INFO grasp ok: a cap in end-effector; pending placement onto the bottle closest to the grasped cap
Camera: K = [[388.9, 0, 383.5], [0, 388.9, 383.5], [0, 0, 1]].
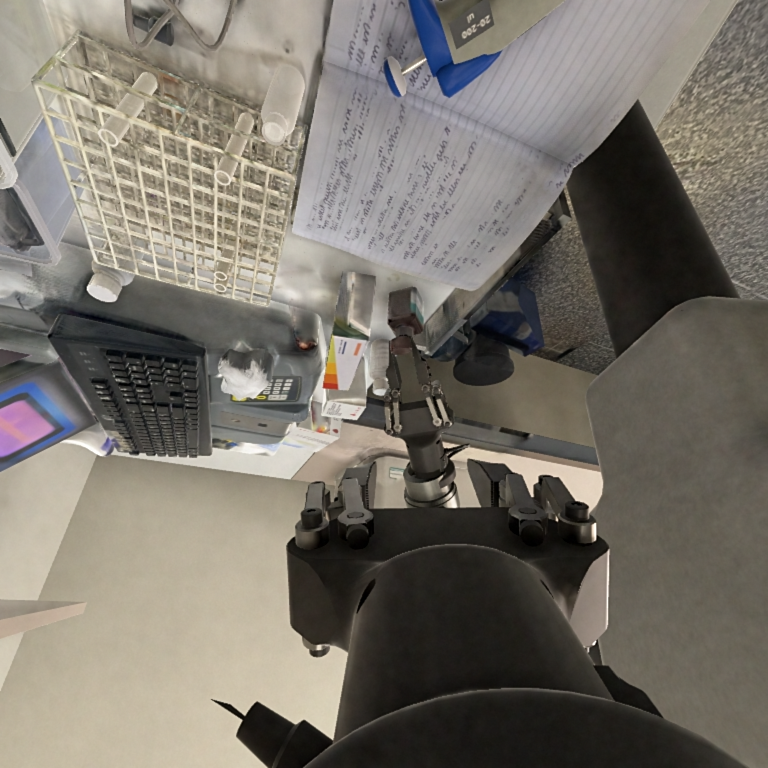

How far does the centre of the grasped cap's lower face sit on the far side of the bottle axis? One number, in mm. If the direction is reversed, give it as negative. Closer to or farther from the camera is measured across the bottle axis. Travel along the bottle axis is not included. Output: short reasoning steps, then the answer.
Leading end at [400, 340], bottle at [404, 339]
Gap along the axis ≈ 3.9 mm
Pushed straight on, it lands at [401, 337]
Its miss has a component of 1.7 px to the near side
Scale that way ≈ 0.46 px/mm
Offset = 1.7 / 0.46 = 3.7 mm
So: -3.7

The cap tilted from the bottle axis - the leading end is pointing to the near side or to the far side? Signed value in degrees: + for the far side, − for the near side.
-13

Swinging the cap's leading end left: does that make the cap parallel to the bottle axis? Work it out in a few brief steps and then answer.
Leading end at [400, 340]
10 mm back along its center line: [401, 347]
If it were straight, that would be at [400, 347]
The difference has a component of 0.9 px right
At about 0.81 px/mm, that's 0.9 / 0.81 = 1.1 mm
Its tail end leans asin(1.1 / 10) = 6° that way, so its leading end points left
So: No

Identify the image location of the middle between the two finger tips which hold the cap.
[400, 338]

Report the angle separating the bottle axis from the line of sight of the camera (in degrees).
55 degrees

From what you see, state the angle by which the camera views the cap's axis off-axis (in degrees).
69 degrees

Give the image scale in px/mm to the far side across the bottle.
0.5

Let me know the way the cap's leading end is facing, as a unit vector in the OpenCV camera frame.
[-0.08, -0.96, 0.26]

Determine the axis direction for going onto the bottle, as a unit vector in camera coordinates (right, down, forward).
[0.04, -0.88, 0.47]

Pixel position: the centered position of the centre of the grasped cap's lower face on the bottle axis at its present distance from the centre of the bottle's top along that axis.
[404, 342]
